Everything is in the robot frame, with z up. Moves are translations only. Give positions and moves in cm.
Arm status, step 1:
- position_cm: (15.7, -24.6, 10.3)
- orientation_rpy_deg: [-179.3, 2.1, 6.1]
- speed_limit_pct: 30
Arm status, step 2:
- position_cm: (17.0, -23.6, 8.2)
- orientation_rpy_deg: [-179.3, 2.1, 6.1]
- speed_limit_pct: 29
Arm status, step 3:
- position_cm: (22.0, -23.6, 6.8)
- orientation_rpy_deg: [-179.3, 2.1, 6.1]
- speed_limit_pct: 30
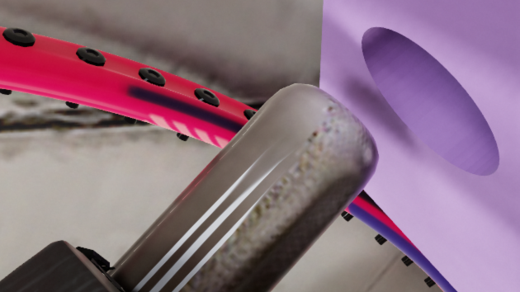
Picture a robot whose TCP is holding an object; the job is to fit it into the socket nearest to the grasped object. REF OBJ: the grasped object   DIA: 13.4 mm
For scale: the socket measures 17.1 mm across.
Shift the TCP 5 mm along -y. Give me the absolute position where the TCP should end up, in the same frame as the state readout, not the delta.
(22.0, -24.1, 6.8)
